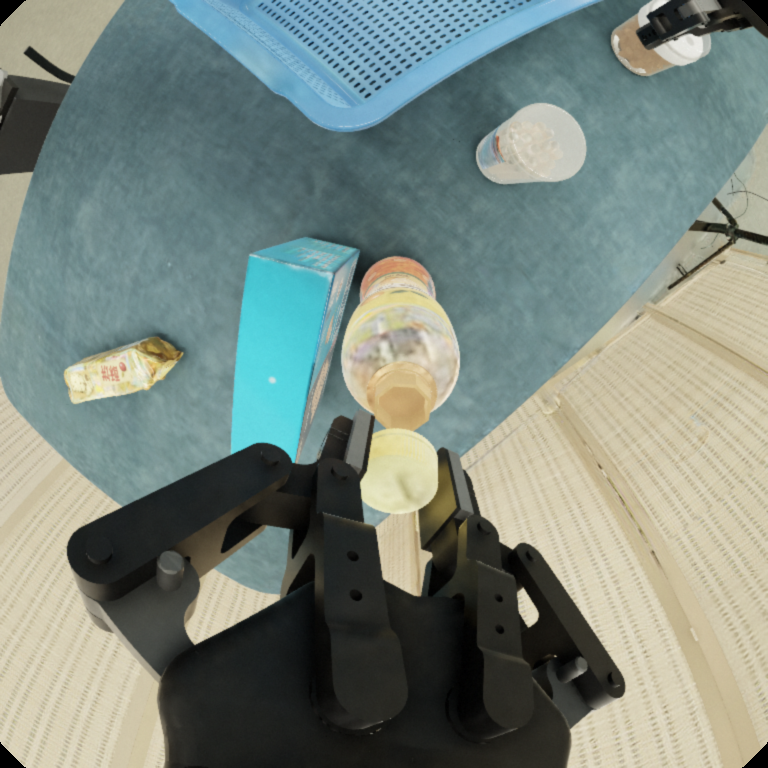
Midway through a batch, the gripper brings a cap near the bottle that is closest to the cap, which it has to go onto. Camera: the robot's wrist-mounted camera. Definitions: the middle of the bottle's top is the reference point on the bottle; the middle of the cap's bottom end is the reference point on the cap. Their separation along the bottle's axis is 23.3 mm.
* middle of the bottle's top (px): (402, 408)
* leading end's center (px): (397, 461)
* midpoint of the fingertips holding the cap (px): (397, 458)
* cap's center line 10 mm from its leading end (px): (395, 479)
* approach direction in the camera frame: [0.04, -0.45, 0.89]
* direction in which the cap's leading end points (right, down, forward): [0.09, -0.46, 0.88]
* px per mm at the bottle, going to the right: 2.4
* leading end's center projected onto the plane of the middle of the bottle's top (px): (397, 427)
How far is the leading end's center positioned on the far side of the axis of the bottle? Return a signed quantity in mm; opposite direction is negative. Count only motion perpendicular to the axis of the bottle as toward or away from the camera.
9.1
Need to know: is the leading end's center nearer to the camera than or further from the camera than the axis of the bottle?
further
